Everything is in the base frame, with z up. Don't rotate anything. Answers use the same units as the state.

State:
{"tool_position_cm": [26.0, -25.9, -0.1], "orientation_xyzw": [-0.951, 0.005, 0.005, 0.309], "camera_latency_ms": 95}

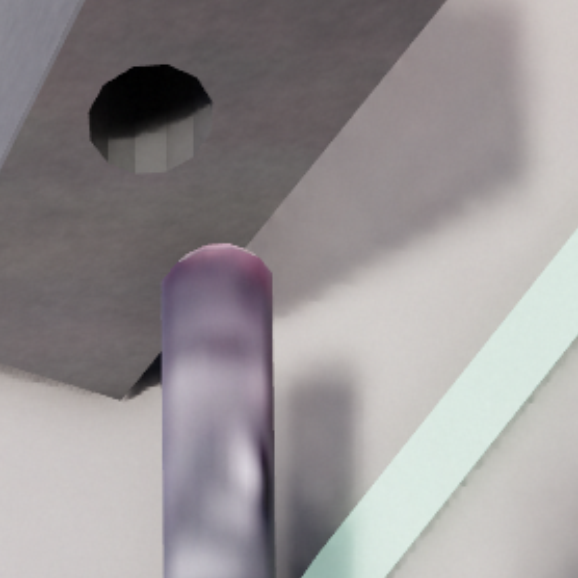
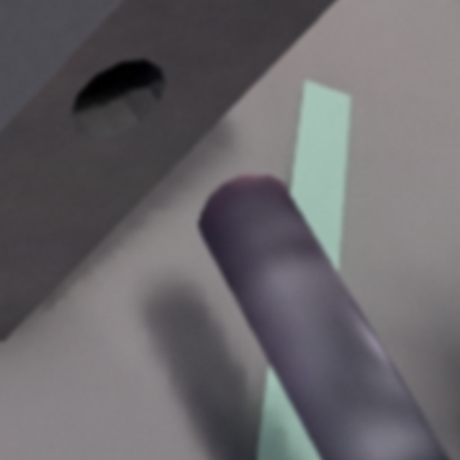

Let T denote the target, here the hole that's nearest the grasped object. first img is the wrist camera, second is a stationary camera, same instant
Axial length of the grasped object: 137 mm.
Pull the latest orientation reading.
[-0.951, 0.005, 0.005, 0.309]
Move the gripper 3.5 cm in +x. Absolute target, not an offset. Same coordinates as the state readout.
[29.5, -25.9, -0.1]
